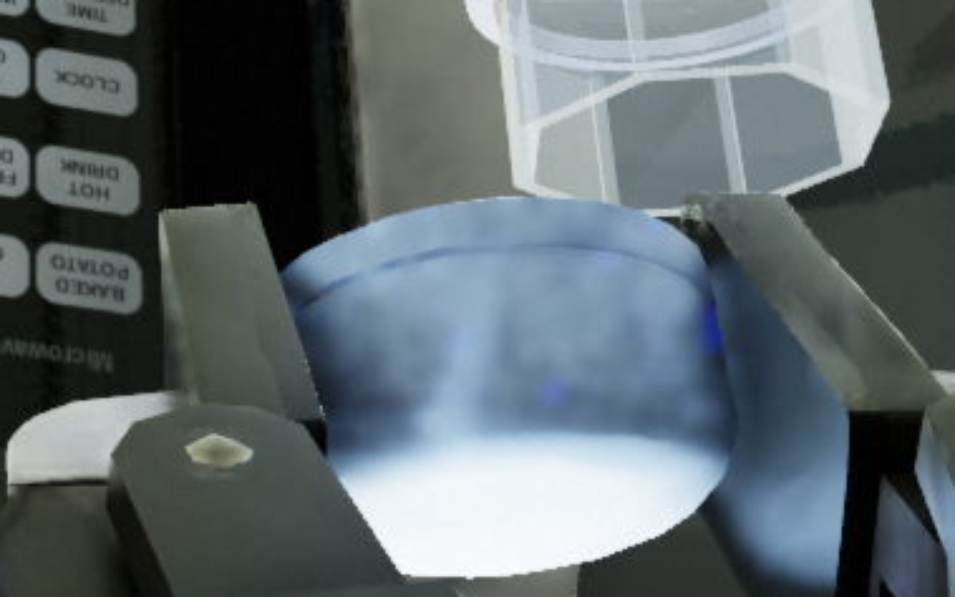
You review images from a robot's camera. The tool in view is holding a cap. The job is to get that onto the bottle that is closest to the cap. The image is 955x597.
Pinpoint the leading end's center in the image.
(474, 303)
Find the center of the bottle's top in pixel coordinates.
(695, 148)
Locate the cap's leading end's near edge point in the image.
(450, 195)
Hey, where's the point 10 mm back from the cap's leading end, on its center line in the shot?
(494, 431)
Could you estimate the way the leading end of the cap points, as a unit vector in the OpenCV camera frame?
[-0.02, -0.85, 0.53]
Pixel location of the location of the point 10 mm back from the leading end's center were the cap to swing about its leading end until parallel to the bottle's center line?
(486, 436)
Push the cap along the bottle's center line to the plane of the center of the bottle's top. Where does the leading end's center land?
(462, 168)
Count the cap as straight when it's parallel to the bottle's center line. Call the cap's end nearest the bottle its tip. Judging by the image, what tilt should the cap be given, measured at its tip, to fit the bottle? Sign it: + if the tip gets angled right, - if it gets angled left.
3°
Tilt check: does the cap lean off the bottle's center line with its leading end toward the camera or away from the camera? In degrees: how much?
Away, 6°
